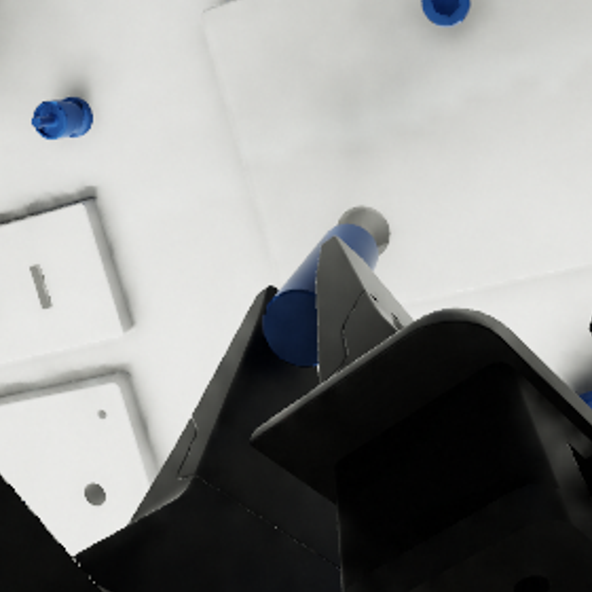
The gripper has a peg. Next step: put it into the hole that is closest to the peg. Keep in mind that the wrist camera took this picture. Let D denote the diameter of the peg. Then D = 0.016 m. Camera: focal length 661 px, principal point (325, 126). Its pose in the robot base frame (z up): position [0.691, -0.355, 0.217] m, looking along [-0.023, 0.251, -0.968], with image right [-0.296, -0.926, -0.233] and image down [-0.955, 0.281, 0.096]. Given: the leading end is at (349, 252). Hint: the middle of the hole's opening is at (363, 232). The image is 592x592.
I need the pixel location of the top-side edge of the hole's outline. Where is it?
(363, 205)

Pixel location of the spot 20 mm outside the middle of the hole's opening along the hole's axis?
(350, 250)

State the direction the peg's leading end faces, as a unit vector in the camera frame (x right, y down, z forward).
[0.23, -0.12, 0.97]

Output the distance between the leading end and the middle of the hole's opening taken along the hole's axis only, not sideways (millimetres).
27.7

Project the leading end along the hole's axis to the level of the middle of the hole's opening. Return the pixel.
(367, 227)

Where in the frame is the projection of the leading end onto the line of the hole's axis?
(344, 258)

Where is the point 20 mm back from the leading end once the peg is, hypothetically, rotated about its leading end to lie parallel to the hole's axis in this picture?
(332, 275)

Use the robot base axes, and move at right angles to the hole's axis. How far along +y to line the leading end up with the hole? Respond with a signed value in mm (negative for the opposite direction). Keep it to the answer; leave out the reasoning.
1.7

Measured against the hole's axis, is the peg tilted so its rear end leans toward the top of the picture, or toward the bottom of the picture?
Down

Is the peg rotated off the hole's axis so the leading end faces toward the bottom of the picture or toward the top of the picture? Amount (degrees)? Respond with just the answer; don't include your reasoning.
1.5° up

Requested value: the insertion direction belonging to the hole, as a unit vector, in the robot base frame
[0.00, 0.00, -1.00]

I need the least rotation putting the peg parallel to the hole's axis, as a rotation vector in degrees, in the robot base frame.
[0, 2, 0]

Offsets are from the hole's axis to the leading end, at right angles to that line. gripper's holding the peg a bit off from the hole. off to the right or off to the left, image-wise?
to the right

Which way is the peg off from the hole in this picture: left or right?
right

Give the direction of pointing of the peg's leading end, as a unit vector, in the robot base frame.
[0.03, 0.00, -1.00]
